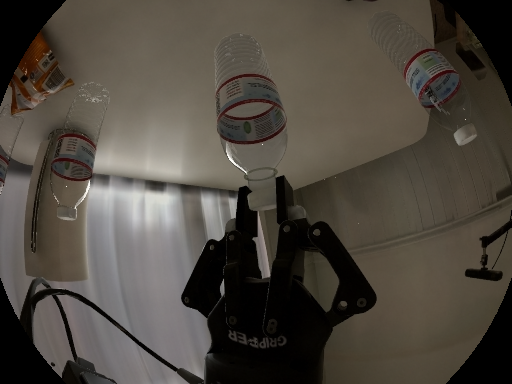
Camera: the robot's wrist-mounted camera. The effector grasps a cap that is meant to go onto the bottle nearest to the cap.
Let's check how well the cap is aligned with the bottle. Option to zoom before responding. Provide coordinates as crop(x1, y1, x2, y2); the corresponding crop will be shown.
crop(220, 140, 320, 240)
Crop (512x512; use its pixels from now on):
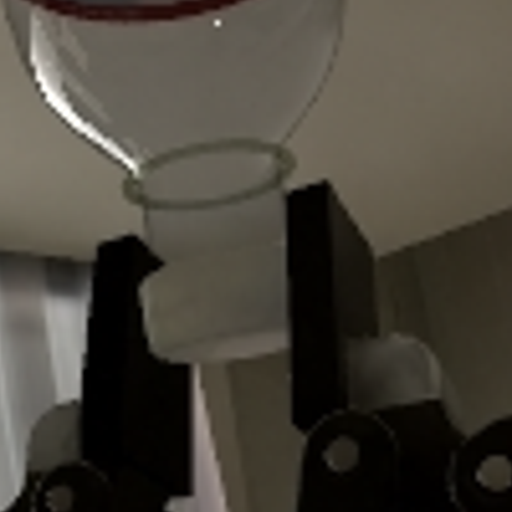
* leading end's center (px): [229, 273]
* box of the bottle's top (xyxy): [149, 215, 290, 263]
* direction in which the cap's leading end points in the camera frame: [-0.15, -0.96, 0.25]
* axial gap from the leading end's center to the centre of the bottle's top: 4.6 mm
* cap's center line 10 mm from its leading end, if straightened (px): [239, 335]
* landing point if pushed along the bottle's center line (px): [224, 245]
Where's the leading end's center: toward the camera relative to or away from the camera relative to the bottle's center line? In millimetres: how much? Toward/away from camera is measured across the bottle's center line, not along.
Unclear from this view: somewhere between 1.0 mm away and 13.0 mm away. I'd look again from closer, or from another side.
